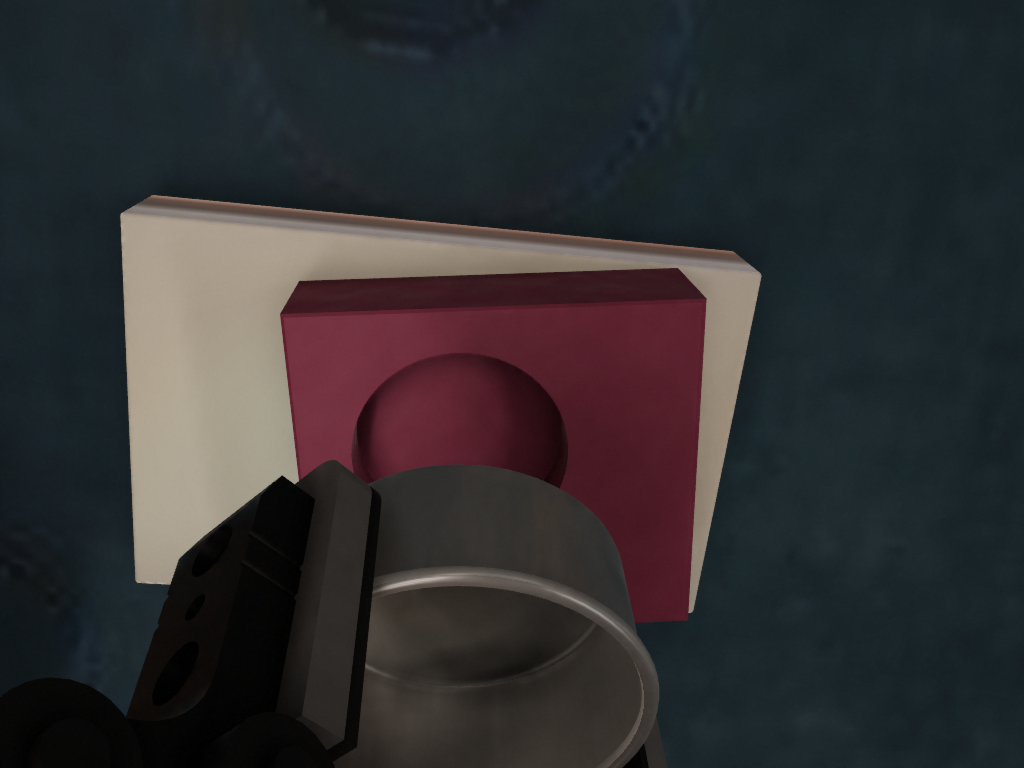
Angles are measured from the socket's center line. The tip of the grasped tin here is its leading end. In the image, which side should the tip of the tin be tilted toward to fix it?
Left
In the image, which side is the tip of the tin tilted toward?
Right
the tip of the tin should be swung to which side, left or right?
left
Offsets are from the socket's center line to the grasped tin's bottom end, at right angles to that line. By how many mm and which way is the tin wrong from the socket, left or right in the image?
1 mm left
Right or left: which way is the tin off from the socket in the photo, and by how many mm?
Left, 1 mm
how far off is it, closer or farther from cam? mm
closer, 17 mm
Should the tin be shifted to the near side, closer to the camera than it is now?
No
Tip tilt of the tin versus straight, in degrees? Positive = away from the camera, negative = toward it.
-15°
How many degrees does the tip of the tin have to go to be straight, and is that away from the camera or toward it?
15°, away from the camera
